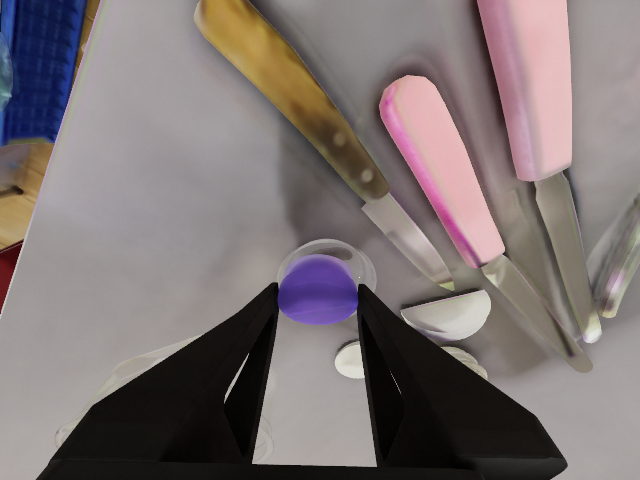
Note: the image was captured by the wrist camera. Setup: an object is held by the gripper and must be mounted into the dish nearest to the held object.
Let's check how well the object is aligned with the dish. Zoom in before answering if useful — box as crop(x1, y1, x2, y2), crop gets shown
crop(240, 180, 420, 360)
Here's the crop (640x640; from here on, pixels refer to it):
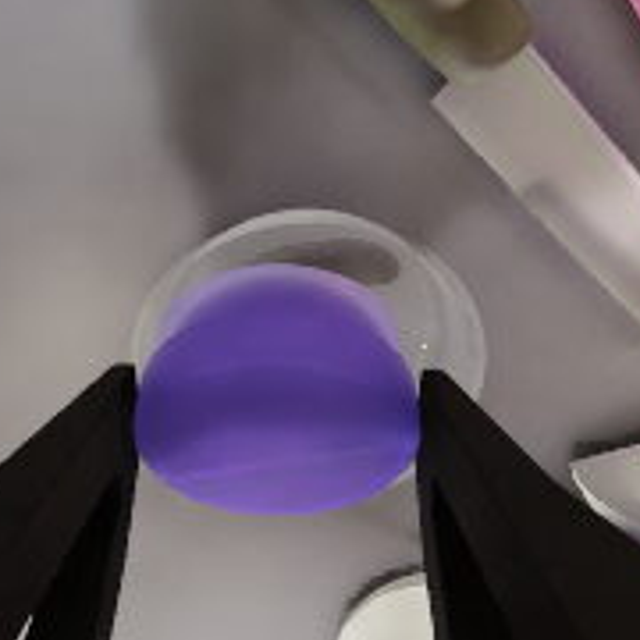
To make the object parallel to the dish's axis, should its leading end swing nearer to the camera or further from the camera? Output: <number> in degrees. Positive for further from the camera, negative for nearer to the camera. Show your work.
If it were straight, the object would be seen about 35° from end-on
It's seen about 52° from end-on
Its tail end leans 52 - 35 = 17° further from the camera, so its leading end points nearer to the camera
So: +17
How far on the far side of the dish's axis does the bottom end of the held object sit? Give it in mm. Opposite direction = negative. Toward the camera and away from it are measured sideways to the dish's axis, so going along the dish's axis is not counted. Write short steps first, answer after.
Leading end at (279, 345), dish at (307, 371)
Gap along the axis ≈ 6.5 mm
Pushed straight in, it lands at (279, 322)
Its miss has a component of 50.3 px nearer to the camera
Scale that way ≈ 4.95 px/mm
Offset = 50.3 / 4.95 = 10.2 mm
So: -10.2
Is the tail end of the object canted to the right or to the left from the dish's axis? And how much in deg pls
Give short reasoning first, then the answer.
Leading end at (279, 345)
10 mm back along its center line: (277, 399)
If it were straight, that would be at (279, 385)
The difference has a component of 2.5 px to the left
At about 6.81 px/mm, that's 2.5 / 6.81 = 0.4 mm
Its tail end leans asin(0.4 / 10) = 2° that way, so its leading end points to the right
So: 2 deg left
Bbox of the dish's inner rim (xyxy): [141, 224, 474, 495]
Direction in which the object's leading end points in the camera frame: [0.02, -0.68, 0.73]
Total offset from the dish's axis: 11.1 mm
